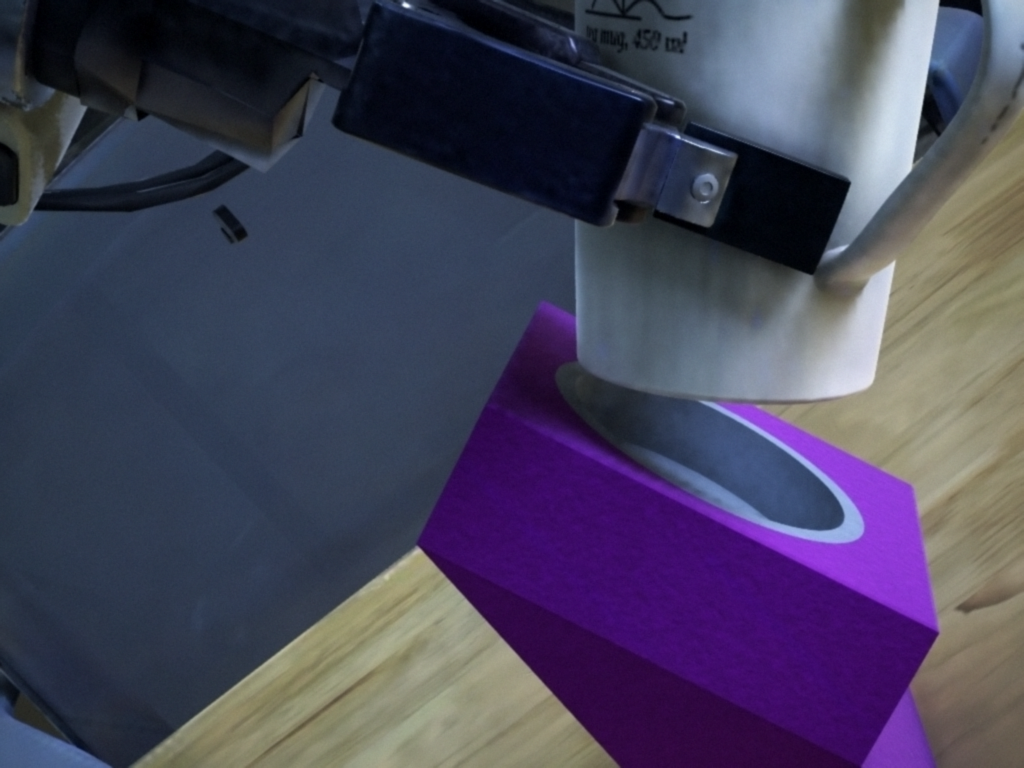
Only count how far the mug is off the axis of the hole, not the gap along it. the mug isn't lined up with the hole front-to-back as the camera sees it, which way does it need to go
back, away from the camera

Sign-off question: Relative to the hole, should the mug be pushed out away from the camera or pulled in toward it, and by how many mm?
Out away from the camera, 20.0 mm

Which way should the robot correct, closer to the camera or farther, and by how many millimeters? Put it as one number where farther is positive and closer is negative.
+20.0 mm

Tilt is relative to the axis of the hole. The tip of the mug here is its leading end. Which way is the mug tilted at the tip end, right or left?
Right

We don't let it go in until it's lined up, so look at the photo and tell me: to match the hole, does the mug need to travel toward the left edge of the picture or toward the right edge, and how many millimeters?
Toward the right edge, 5.6 mm

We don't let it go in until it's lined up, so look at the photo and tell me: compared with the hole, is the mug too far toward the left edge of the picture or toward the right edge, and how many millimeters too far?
Toward the left edge, 5.6 mm
